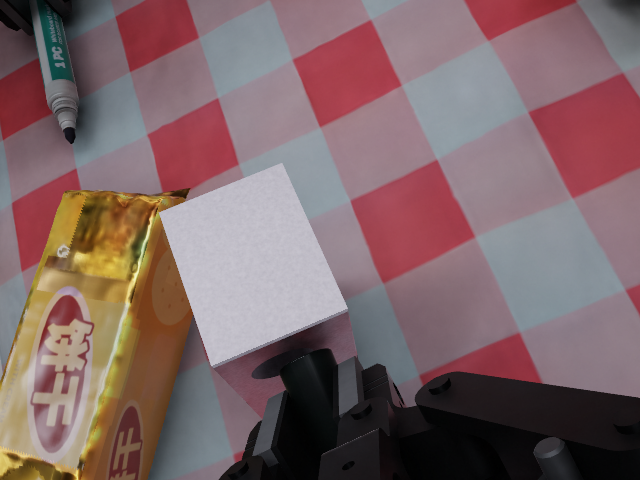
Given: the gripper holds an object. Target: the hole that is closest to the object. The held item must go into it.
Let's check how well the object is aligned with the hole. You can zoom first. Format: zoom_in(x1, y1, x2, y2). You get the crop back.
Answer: zoom_in(200, 260, 400, 460)
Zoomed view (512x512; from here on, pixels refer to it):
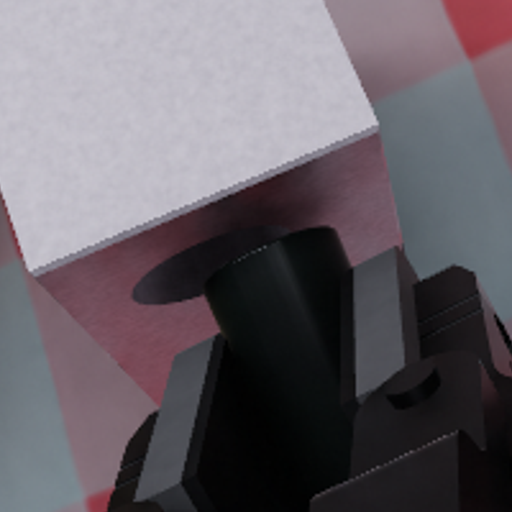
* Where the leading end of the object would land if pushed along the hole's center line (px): [260, 236]
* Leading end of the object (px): [268, 257]
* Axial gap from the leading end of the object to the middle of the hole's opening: 3 mm
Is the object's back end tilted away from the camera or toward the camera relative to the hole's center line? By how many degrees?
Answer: 4° away
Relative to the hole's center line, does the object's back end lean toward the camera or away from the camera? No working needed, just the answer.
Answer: Away
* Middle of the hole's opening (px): [212, 266]
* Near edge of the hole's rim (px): [201, 242]
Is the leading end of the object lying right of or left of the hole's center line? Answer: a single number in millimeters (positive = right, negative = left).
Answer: 6
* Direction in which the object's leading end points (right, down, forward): [-0.40, -0.85, 0.35]
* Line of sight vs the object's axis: 78°
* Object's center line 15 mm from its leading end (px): [323, 384]
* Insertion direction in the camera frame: [-0.37, -0.82, 0.42]
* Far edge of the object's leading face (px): [273, 272]
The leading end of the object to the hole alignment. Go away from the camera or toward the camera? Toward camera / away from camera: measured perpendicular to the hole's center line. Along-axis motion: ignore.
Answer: Away
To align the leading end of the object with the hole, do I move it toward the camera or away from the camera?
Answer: Away
